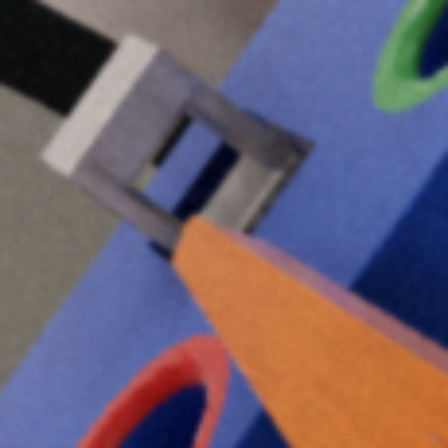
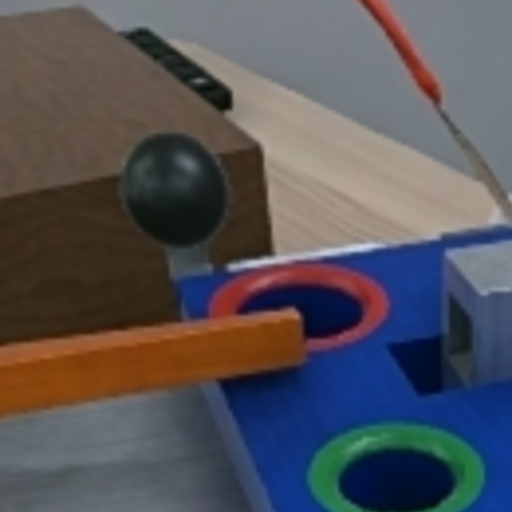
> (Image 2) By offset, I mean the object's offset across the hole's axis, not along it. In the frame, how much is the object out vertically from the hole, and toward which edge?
5 mm, toward the top edge
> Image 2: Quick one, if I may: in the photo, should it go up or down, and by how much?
Down, 5 mm
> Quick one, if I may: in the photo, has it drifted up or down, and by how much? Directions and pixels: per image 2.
Up, 5 mm
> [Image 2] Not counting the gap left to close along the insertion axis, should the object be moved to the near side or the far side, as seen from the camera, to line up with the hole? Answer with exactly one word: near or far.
near
